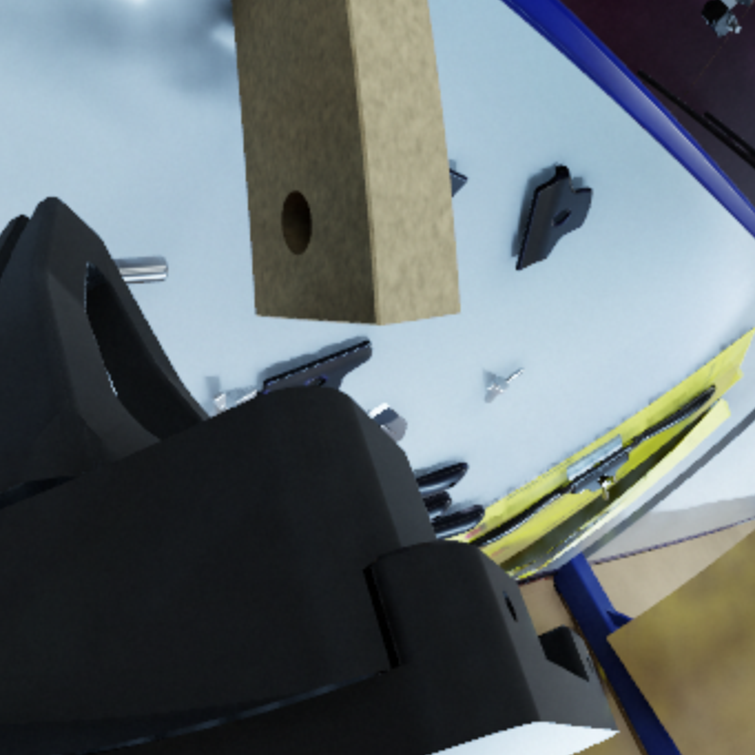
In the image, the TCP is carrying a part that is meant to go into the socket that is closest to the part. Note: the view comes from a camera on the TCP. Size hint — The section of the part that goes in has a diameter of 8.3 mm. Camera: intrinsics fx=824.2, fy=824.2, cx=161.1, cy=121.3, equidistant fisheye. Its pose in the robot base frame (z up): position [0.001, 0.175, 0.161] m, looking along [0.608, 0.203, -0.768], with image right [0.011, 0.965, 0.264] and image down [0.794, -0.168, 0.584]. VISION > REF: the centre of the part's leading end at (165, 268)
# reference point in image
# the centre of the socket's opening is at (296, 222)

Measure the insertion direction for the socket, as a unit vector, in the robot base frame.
[0.20, 0.98, 0.00]

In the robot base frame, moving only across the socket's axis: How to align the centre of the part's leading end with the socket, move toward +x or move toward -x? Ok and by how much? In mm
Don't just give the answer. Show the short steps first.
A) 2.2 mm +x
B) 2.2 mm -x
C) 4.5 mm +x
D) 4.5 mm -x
Move toward the bottom of the picture ≈ -7.1 mm, along [0.69, -0.14, 0.71]
Move away from the viewer ≈ 0.6 mm, along [0.70, -0.14, -0.70]
x: -7.1 × 0.69 + 0.6 × 0.7 = -4.5 mm
Answer: D

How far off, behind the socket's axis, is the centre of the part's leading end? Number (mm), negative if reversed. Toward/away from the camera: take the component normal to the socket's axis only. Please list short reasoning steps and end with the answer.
Leading end at (165, 268), socket at (296, 222)
Gap along the axis ≈ 28.2 mm
Pushed straight in, it lands at (300, 258)
Its miss has a component of 1.4 px toward the viewer
Scale that way ≈ 2.35 px/mm
Offset = 1.4 / 2.35 = 0.6 mm
Answer: -0.6

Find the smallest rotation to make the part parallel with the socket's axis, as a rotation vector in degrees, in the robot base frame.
[-2, 0, -3]

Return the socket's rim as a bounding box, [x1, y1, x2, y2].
[281, 190, 311, 255]

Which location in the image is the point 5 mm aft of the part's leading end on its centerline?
(139, 270)

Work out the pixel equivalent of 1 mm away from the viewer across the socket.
2.3

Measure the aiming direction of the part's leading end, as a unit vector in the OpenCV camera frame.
[0.96, -0.02, 0.27]

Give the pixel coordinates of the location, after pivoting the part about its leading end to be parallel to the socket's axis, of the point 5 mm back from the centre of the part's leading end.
(139, 269)
